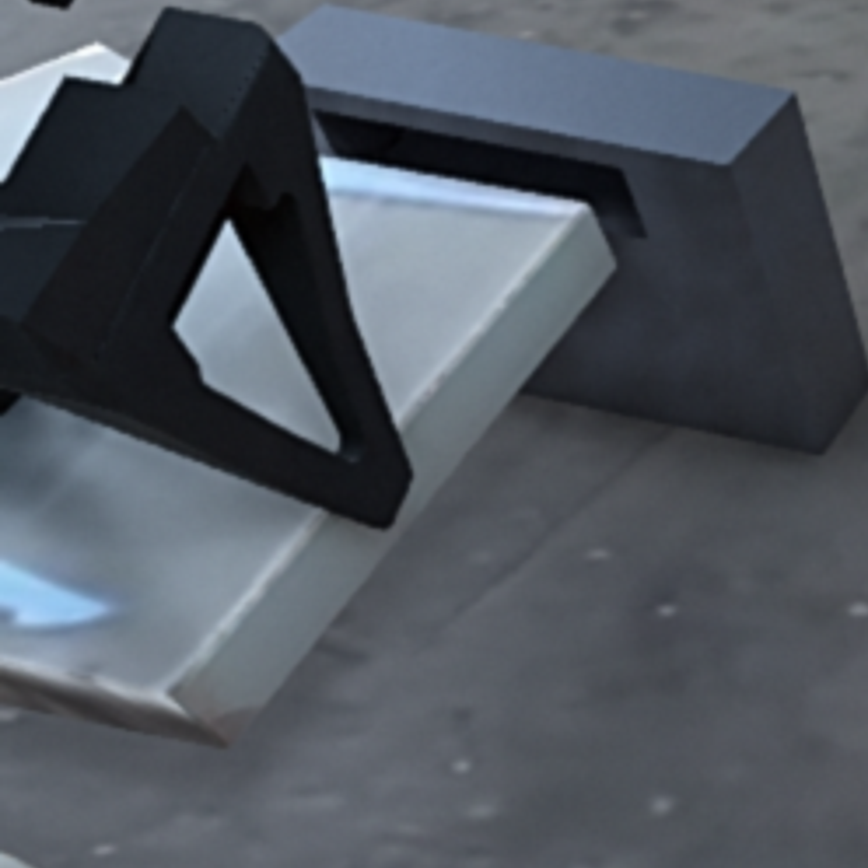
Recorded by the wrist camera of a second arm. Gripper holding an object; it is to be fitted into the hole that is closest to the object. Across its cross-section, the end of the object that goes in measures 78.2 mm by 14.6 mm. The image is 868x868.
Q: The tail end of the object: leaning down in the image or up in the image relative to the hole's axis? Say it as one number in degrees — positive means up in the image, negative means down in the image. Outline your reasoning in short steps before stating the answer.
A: Leading end at [451, 205]
50 mm back along its center line: [332, 340]
If it were straight, that would be at [321, 325]
The difference has a component of 18.0 px down in the image
At about 6.4 px/mm, that's 18.0 / 6.4 = 2.8 mm
Its tail end leans asin(2.8 / 50) = 3° that way, so its leading end points up in the image
=> -3
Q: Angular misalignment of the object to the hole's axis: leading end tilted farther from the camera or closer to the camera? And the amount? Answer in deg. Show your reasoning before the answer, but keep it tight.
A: If it were straight, the object would be seen about 50° from end-on
It's seen about 51° from end-on
Its tail end leans 51 - 50 = 1° farther from the camera, so its leading end points closer to the camera
=> 1° closer
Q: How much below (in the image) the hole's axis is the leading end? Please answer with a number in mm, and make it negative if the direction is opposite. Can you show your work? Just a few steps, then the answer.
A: Leading end at [451, 205], hole at [481, 174]
Gap along the axis ≈ 13.2 mm
Pushed straight in, it lands at [482, 177]
Its miss has a component of 2.8 px down in the image
Scale that way ≈ 5.84 px/mm
Offset = 2.8 / 5.84 = 0.5 mm
=> 0.5
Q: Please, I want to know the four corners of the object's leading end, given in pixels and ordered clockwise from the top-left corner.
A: [279, 142], [590, 201], [620, 267], [321, 209]
